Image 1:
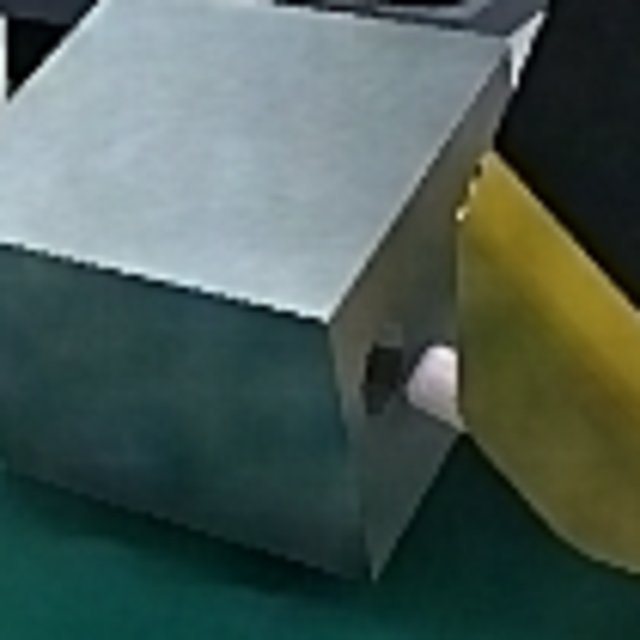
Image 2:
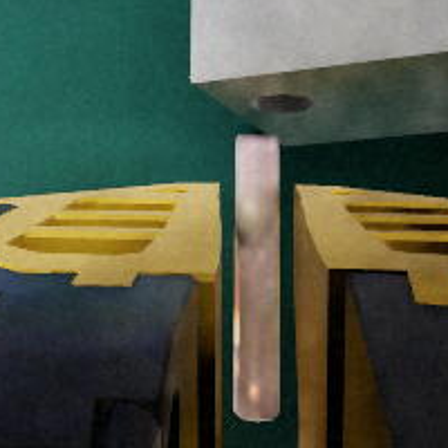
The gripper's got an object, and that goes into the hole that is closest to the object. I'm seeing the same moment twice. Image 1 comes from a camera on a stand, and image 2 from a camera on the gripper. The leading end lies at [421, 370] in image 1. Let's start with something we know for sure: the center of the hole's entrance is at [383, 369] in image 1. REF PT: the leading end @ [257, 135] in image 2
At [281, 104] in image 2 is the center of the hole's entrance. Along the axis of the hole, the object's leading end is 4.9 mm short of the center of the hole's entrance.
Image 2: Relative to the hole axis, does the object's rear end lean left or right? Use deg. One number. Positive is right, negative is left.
-1
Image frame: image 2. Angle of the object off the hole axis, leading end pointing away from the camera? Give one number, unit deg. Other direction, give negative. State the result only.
-15
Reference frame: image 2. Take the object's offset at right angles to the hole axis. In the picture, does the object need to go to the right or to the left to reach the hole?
It needs to go to the right.
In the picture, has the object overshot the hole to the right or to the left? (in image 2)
It has overshot to the left.
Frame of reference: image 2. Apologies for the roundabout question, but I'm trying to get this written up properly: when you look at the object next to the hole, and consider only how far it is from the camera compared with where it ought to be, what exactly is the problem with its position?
It's too close to the camera
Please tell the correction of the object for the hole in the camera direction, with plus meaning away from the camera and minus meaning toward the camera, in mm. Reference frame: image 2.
+3 mm
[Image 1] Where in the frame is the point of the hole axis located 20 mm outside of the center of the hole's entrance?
[606, 425]
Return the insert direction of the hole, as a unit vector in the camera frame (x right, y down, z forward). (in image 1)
[-0.86, -0.25, 0.43]
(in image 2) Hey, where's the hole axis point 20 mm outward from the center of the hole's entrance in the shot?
[286, 262]
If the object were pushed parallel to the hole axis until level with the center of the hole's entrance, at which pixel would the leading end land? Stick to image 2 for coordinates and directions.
[256, 98]
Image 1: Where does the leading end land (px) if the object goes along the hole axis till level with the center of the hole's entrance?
[368, 357]
